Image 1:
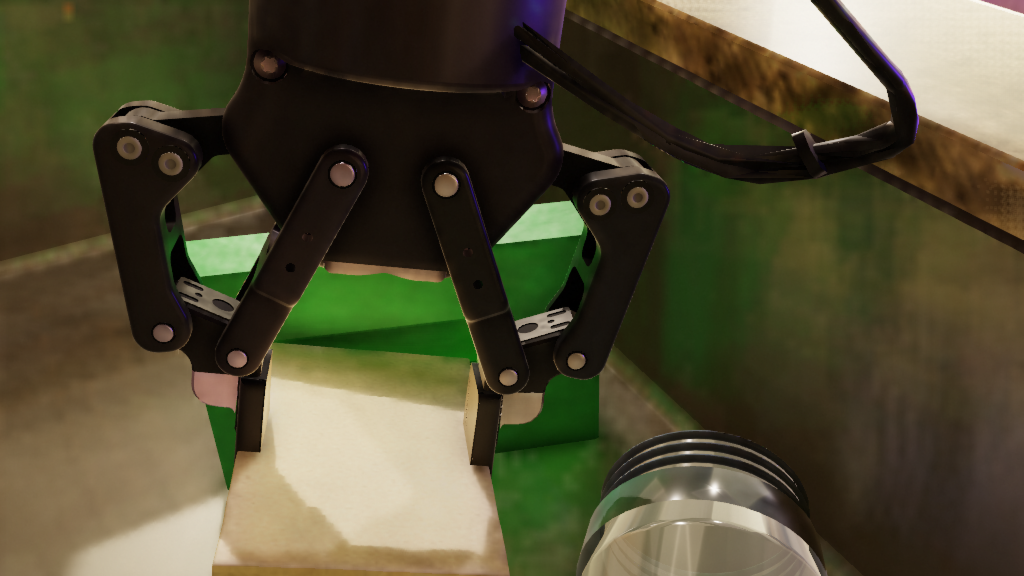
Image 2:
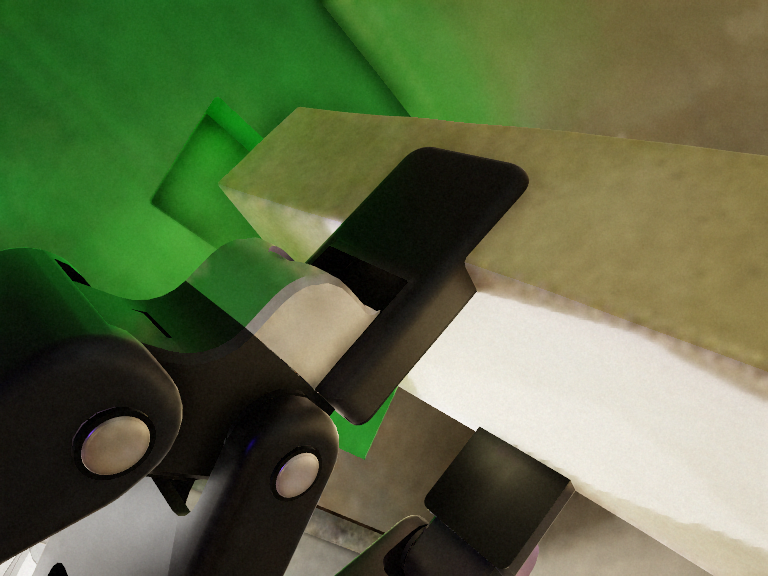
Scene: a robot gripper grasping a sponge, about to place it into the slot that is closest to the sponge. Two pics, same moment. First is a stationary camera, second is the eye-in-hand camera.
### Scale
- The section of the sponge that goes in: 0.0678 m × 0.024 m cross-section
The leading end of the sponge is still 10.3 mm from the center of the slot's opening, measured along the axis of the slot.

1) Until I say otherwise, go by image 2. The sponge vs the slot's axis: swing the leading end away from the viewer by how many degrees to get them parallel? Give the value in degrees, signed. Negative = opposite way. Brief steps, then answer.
If it were straight, the sponge would be seen about 42° from end-on
It's seen about 40° from end-on
Its tail end leans 42 - 40 = 2° toward the viewer, so its leading end points away from the viewer
Answer: -2
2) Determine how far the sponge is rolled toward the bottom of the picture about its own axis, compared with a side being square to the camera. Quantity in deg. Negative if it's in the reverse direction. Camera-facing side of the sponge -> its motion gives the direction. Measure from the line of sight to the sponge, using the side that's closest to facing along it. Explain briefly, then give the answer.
Across its leading end, its midline runs from (302,290) to (367,219)
Square to the camera, that would run from (316,300) to (354,207)
So it's rolled about 25° toward the top of the picture
Answer: -25
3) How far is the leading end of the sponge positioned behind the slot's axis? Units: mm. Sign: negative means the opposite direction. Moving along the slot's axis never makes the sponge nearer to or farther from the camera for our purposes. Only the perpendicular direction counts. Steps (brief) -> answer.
Image 2: leading end at (335,254), slot at (297,238)
Image 1: leading end at (365,380), slot at (377,361)
Let g be the gap along the axis, d the offset away from image 2's camera, and s the offset downward in image 2
s ≈ 2.2 mm
In image 2 it looks 9.4 mm out along the axis: 0.61 g + 0.79 d - 0.01 s = 9.4
In image 1 it looks -4.5 mm across the axis (right is positive): -0.89 d - 0.46 s = -4.5
Solving: g = 10.4 mm, d = 3.9 mm
Answer: 3.9
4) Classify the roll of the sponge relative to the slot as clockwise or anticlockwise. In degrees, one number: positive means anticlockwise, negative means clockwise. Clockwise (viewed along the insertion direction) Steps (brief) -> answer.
Across its leading end, its midline runs from (302,290) to (367,219)
Matched to the slot, that would run from (308,295) to (362,213)
So it's rolled about 12° clockwise
Answer: -12
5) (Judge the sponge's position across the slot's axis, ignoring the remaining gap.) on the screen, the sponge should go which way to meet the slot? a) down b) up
b
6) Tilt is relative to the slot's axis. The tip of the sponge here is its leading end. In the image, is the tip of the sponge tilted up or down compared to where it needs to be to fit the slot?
up
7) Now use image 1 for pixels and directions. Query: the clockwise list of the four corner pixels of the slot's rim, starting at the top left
(266,341), (477,317), (481,379), (279,404)
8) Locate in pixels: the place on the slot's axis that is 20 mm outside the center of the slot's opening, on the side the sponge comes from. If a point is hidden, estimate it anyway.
(380,397)
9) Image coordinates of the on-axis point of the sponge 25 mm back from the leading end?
(364,419)
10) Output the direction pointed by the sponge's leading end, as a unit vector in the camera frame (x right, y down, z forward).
[-0.12, -0.41, 0.91]
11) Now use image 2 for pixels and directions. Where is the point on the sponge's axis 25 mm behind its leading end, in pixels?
(407,284)
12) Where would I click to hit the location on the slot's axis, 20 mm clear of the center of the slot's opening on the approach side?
(352,247)
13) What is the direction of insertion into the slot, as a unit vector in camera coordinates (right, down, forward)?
[-0.71, -0.15, 0.68]
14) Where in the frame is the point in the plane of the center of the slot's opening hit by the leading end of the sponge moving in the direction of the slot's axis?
(308,249)
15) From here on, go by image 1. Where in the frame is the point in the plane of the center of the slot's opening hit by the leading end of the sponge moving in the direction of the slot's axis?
(364,362)
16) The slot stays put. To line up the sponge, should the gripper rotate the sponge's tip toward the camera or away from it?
Rotate the tip 8° toward the camera.
